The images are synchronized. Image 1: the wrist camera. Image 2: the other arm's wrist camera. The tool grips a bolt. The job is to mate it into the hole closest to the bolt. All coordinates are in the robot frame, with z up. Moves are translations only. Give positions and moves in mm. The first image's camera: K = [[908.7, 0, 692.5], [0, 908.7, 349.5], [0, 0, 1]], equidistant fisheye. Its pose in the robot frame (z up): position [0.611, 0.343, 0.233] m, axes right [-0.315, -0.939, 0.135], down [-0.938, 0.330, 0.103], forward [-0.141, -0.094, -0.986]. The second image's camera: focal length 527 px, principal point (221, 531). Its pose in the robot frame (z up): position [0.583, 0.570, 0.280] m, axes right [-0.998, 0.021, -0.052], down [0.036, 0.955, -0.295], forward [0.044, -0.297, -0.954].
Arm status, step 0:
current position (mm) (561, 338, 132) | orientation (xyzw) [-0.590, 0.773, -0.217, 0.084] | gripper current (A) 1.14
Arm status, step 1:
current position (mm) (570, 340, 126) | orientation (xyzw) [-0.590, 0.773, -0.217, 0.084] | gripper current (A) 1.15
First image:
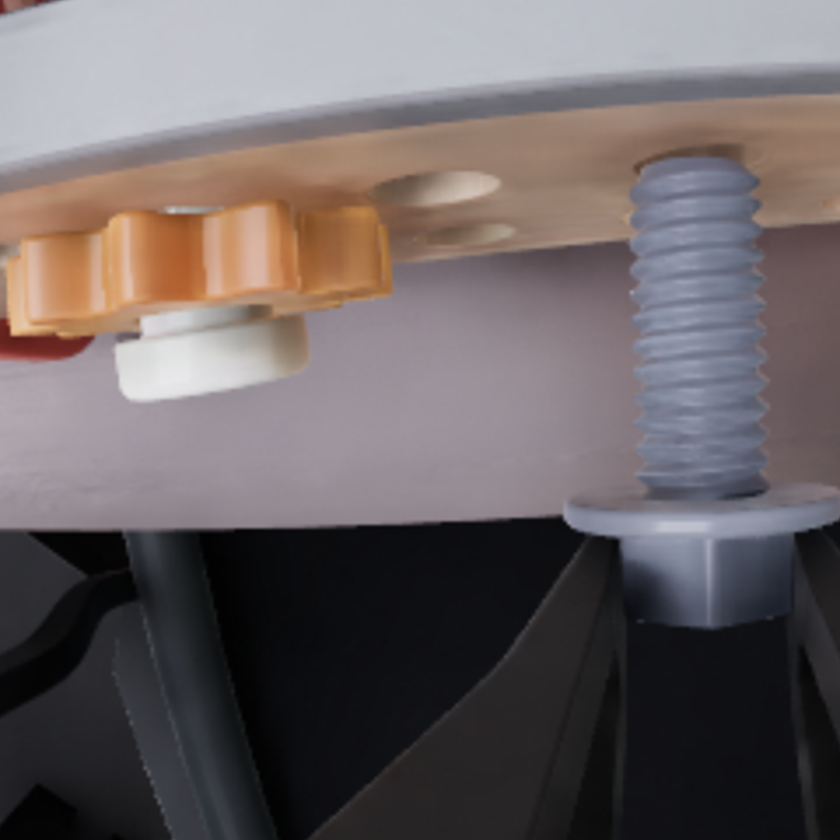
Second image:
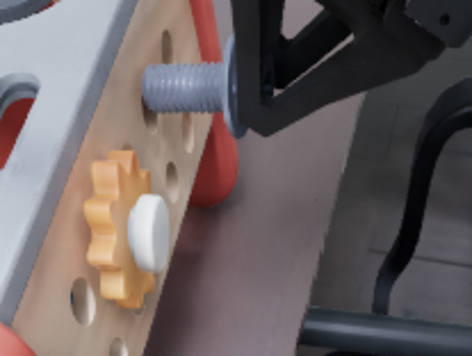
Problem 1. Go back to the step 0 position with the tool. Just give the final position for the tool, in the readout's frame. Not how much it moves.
(561, 338, 132)
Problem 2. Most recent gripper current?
1.15 A
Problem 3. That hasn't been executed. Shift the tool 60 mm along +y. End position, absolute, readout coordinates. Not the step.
(570, 400, 126)
